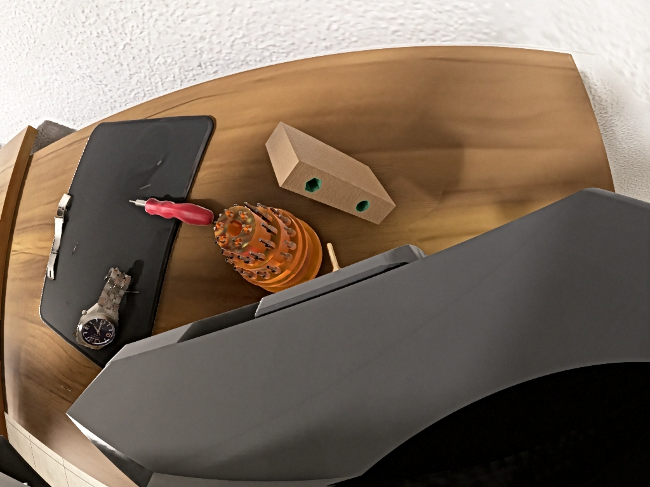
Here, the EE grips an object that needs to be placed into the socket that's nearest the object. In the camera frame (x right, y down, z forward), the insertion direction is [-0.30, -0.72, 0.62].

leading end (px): (328, 243)
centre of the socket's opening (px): (313, 185)
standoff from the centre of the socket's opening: 33.1 mm
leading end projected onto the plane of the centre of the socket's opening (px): (304, 188)
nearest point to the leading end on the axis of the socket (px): (338, 239)
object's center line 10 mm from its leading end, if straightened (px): (337, 263)
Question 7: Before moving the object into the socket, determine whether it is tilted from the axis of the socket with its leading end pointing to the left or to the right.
right
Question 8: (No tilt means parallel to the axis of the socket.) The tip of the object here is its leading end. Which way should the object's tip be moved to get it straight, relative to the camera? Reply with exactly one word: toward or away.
away
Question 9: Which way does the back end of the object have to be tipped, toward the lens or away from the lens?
Toward the lens
